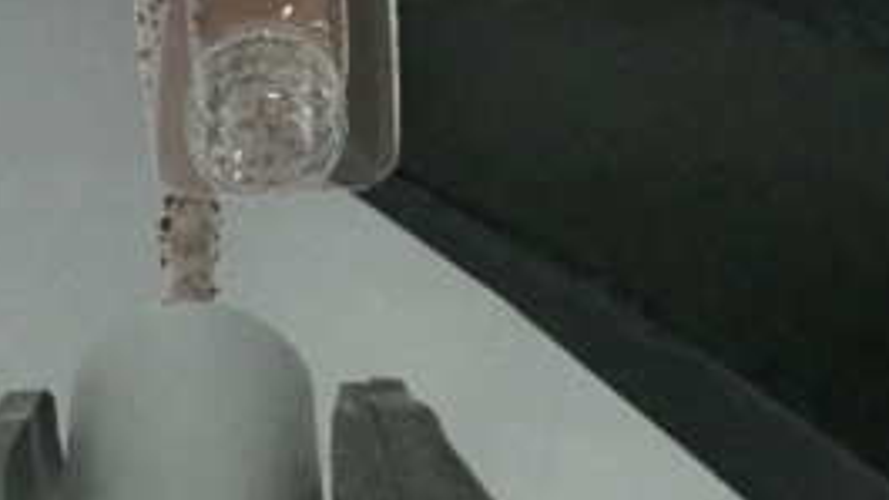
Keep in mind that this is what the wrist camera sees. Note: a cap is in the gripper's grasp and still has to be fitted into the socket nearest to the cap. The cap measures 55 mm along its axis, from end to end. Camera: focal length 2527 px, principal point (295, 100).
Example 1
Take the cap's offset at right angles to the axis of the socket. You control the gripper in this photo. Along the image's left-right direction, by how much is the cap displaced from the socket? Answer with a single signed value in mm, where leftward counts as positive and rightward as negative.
+5.0 mm

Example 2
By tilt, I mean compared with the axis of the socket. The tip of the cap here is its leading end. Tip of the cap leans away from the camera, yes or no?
Yes

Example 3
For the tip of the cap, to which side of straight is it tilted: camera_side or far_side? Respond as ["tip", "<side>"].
["tip", "far_side"]

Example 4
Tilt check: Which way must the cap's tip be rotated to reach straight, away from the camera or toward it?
The tip must be rotated 8° toward the camera.

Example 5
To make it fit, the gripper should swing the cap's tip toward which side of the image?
Right

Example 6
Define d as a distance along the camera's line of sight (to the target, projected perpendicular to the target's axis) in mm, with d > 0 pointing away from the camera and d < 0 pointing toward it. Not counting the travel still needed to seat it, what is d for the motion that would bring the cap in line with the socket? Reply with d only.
2.3

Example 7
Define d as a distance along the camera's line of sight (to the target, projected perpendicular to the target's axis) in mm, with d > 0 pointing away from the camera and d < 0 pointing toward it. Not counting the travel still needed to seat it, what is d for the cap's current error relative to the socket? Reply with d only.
-2.3
